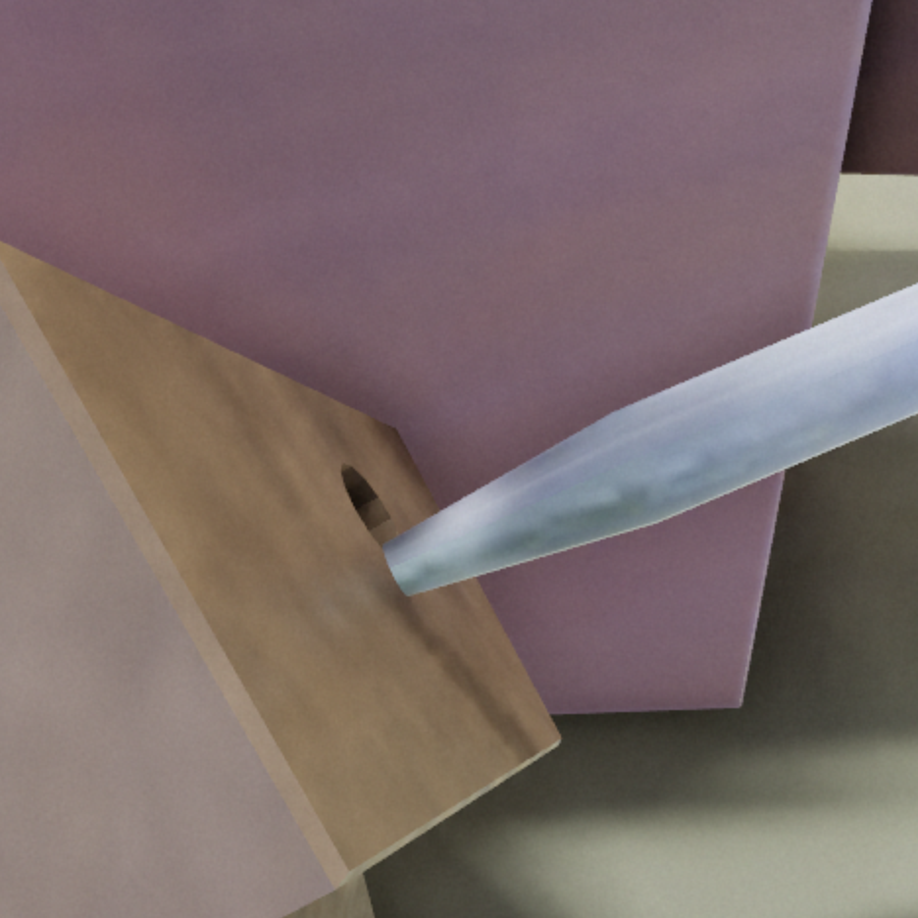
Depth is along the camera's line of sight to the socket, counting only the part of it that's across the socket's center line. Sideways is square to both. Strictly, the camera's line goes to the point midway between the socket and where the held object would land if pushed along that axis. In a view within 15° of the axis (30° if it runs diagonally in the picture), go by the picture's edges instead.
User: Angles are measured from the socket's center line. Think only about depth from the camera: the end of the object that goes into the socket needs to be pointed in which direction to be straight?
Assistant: Away from the camera
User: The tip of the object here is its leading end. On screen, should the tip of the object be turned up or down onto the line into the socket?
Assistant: down
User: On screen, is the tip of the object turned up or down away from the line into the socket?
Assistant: up
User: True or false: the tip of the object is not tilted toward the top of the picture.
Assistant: False
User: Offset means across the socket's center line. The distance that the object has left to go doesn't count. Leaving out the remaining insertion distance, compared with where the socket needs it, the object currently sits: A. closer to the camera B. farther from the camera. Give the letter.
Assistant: A
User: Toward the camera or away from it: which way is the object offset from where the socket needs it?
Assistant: Toward
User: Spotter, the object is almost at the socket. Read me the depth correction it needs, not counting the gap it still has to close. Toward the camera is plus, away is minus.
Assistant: -7 mm
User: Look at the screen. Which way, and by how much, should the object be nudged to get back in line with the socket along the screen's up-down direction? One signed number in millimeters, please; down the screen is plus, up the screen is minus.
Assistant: -3 mm
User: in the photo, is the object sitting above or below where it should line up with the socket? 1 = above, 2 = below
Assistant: 2
